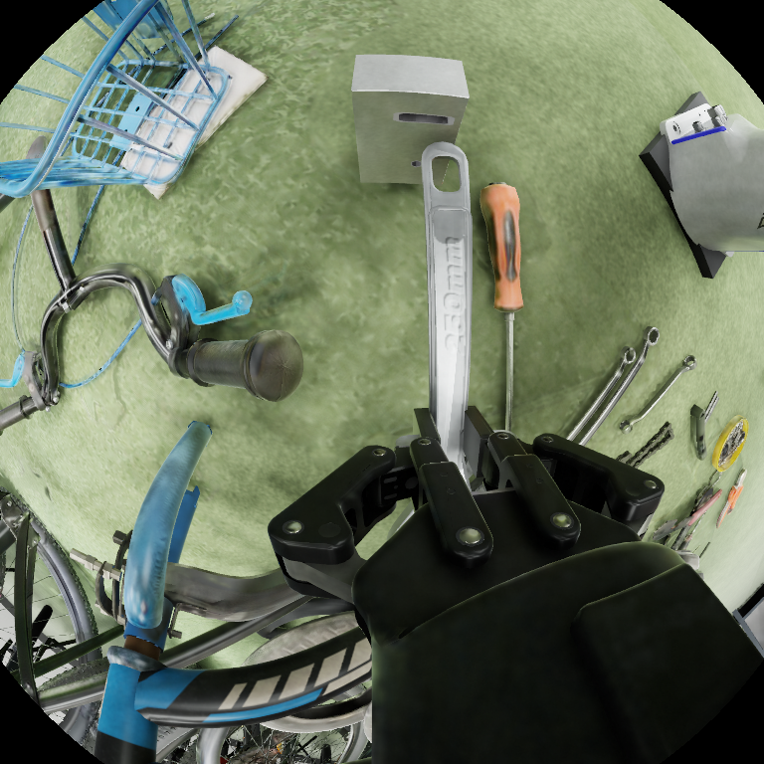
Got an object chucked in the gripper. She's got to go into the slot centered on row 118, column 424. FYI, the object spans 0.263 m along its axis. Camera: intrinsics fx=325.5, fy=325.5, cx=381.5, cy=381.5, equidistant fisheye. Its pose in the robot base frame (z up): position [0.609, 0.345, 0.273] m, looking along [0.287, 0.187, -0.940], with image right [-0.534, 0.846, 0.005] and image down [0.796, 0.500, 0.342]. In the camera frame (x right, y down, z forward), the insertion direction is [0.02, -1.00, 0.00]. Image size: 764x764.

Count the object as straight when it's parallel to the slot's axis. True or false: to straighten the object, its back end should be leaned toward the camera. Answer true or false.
true
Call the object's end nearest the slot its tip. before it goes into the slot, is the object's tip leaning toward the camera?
yes
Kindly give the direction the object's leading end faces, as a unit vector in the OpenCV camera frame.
[-0.01, -0.98, -0.20]
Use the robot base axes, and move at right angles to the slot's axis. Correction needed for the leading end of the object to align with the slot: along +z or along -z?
+z
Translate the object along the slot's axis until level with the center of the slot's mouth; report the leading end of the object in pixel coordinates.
(442, 134)
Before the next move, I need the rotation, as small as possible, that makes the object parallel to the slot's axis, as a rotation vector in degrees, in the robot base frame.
[6, -9, -2]
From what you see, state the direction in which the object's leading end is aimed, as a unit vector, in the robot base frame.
[-0.83, -0.54, -0.15]
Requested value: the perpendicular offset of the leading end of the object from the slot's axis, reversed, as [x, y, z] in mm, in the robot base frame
[2.4, -11.6, 10.8]
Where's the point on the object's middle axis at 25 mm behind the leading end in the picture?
(445, 183)
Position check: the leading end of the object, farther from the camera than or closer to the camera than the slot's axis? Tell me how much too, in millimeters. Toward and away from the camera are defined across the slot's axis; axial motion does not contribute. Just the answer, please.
13.4 mm farther
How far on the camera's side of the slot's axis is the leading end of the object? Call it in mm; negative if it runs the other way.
-13.4
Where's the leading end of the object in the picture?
(442, 143)
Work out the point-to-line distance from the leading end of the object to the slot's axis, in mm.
16.0
